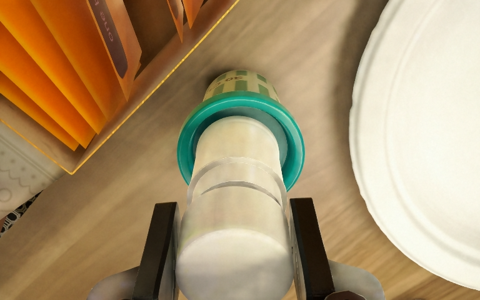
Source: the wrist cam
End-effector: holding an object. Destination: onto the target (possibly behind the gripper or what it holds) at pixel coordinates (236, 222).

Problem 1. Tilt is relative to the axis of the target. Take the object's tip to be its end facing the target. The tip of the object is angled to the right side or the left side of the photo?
It is angled to the left side.

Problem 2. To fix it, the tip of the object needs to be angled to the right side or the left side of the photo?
It needs to be angled to the right side.

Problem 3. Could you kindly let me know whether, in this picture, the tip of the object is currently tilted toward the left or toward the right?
The tip is tilted toward the left.

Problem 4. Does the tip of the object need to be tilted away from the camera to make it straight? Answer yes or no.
yes

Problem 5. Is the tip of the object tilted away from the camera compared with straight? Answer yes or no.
no
